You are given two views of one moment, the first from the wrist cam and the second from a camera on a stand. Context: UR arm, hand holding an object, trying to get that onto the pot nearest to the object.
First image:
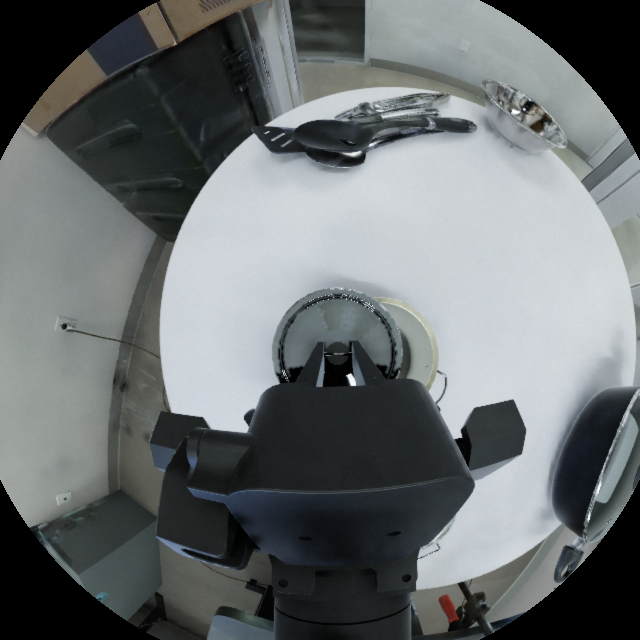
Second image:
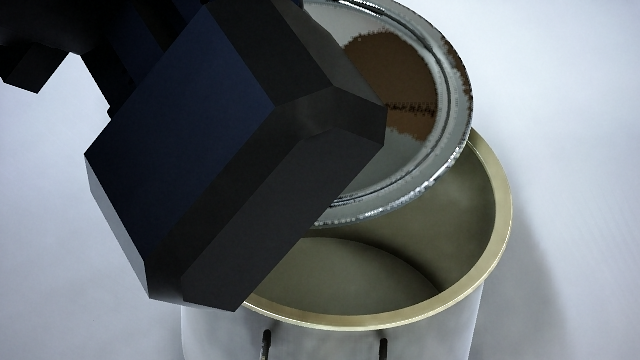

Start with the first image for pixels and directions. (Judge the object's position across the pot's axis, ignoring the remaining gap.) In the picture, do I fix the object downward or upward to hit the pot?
Fix it downward in the picture.
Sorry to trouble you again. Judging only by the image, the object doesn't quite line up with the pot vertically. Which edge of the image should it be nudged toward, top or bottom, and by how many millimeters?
Bottom, 5 mm
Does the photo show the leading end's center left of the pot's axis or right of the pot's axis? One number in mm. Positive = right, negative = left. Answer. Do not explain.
-34
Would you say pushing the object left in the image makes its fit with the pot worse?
Yes
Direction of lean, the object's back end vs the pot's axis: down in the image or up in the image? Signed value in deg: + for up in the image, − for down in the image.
-3
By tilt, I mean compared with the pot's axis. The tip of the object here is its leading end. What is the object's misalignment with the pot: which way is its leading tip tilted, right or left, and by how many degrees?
Left, 2 degrees
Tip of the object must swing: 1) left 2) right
2
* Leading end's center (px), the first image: [337, 353]
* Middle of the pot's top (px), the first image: [380, 358]
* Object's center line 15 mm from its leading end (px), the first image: [338, 354]
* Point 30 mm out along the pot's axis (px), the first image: [388, 358]
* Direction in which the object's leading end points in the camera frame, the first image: [0.05, 0.09, 0.99]
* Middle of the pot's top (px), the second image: [338, 190]
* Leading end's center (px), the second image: [301, 98]
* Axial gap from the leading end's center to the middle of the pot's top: 5 mm
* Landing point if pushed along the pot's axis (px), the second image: [300, 110]
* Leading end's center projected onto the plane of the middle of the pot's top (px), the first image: [337, 353]
